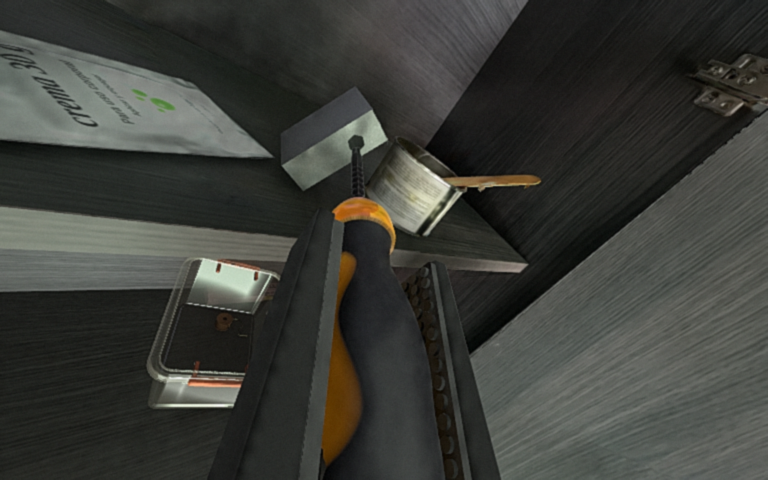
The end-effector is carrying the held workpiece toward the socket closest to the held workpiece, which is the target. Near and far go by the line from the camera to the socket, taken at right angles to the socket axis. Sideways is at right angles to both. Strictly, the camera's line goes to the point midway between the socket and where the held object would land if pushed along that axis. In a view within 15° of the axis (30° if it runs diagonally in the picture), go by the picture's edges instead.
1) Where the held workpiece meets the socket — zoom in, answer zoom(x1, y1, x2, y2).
zoom(310, 90, 410, 190)
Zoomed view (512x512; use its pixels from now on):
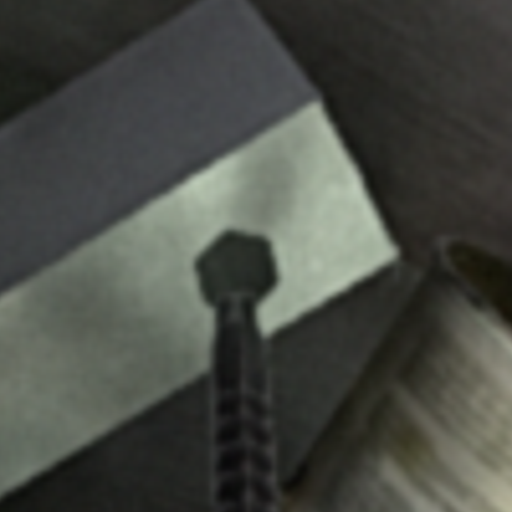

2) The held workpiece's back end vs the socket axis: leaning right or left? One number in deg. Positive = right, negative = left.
-10

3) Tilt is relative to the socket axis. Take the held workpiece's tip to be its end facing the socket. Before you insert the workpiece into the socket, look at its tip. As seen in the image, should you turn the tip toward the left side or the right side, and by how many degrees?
The left side, 10 degrees

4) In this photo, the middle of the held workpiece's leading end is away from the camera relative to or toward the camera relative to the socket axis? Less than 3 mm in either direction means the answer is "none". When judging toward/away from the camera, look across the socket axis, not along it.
none
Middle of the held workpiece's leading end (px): [236, 295]
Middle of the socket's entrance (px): [237, 272]
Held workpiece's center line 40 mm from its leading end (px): [243, 487]
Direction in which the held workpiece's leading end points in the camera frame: [-0.08, -0.66, 0.74]
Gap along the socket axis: 4.3 mm
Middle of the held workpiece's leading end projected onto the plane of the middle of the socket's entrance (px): [229, 279]
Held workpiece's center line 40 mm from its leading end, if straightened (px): [322, 476]
